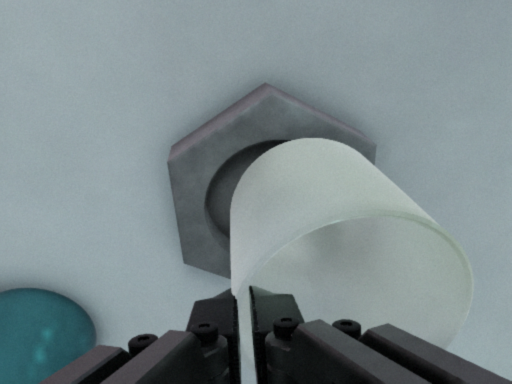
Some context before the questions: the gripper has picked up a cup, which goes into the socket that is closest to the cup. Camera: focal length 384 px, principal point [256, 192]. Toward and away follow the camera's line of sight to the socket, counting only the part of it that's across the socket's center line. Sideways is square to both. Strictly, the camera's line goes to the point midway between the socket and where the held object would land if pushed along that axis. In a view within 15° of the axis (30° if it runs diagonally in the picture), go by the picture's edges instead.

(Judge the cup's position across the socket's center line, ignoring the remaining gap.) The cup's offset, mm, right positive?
14.6 mm
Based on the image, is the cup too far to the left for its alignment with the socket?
No
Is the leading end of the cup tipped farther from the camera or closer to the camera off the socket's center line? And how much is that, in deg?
0.3 degrees farther
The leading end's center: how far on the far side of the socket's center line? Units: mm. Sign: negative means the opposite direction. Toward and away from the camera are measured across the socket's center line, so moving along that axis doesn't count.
-4.6
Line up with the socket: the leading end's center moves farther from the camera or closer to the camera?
farther
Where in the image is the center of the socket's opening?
[275, 207]
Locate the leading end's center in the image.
[305, 207]
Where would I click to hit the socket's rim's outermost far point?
[296, 260]
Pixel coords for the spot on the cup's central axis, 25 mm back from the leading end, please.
[316, 233]
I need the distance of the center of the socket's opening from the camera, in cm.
21.5 cm
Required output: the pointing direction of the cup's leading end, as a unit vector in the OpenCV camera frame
[-0.10, -0.44, 0.89]
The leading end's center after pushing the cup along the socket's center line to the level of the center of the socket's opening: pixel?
[297, 191]
